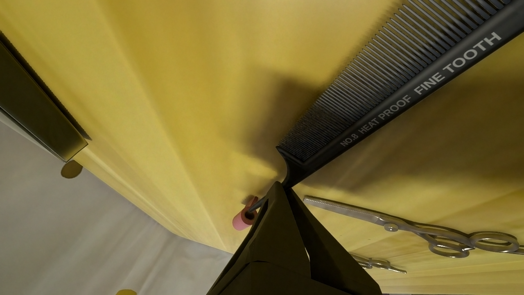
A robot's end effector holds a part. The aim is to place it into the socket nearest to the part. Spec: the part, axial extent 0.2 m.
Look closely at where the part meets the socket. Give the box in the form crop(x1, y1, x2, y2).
crop(210, 150, 310, 250)
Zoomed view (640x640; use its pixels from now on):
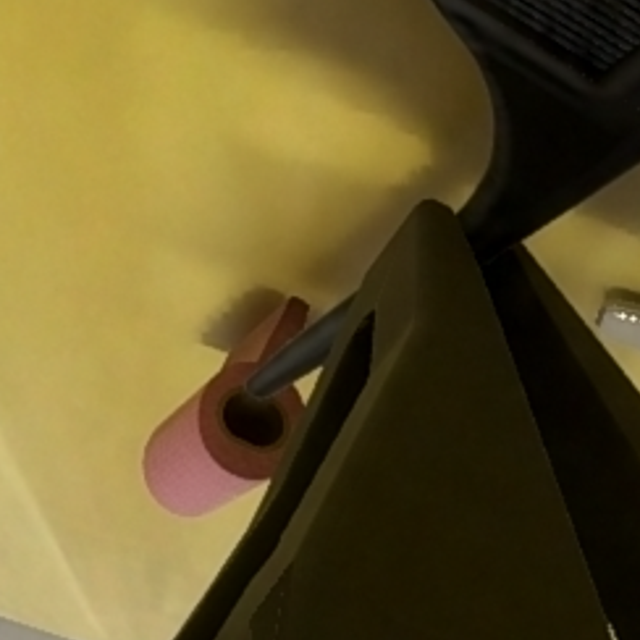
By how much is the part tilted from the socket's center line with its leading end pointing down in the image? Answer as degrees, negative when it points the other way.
1
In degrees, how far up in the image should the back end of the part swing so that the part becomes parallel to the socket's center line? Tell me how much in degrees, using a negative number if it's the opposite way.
-1
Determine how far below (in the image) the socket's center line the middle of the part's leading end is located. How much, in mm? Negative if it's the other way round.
-2.7
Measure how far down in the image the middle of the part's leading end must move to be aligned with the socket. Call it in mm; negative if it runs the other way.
2.7
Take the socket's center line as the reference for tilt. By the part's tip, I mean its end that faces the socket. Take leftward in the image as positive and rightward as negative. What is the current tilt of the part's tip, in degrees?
4°
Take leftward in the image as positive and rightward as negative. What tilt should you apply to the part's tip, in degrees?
-4°
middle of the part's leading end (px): [253, 391]
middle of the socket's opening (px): [253, 419]
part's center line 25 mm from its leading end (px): [321, 346]
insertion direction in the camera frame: [-0.35, 0.50, 0.79]
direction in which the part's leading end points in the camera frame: [-0.42, 0.50, 0.76]
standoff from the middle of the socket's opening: 5.8 mm
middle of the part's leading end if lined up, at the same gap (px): [264, 411]
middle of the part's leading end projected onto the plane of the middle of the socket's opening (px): [242, 400]
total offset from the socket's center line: 3.3 mm
